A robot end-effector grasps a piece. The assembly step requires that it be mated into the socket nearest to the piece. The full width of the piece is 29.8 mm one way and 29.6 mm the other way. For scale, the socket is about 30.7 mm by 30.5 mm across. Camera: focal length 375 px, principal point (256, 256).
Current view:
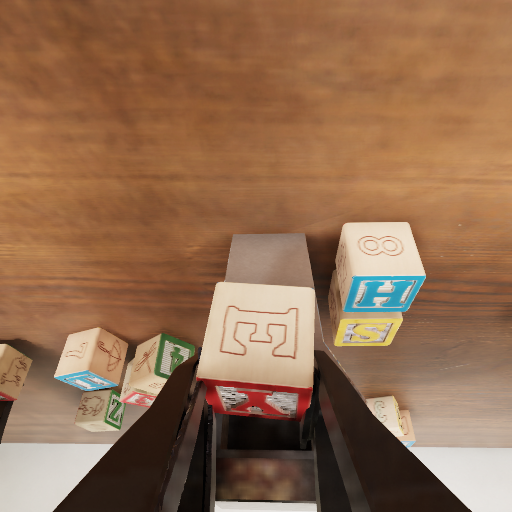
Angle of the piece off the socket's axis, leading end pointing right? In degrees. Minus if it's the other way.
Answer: 0
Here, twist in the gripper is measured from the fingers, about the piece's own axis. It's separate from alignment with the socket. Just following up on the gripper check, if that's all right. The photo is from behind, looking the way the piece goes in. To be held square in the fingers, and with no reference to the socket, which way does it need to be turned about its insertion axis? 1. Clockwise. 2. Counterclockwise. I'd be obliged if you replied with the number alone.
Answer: 2
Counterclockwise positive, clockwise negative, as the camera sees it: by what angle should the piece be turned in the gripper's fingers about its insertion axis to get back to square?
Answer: 5°
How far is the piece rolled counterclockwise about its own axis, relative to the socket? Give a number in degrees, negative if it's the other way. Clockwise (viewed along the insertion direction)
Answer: -5
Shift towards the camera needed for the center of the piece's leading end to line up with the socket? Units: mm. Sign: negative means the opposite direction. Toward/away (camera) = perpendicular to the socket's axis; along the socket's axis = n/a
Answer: 6.5
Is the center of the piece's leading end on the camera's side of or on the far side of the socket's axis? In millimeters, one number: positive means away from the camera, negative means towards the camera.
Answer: 6.5
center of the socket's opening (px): (268, 400)
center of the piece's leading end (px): (263, 371)
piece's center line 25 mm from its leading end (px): (260, 336)
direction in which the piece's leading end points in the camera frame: [0.06, 0.62, 0.78]
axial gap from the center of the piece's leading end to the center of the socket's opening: 10.0 mm
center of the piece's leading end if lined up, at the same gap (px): (267, 390)
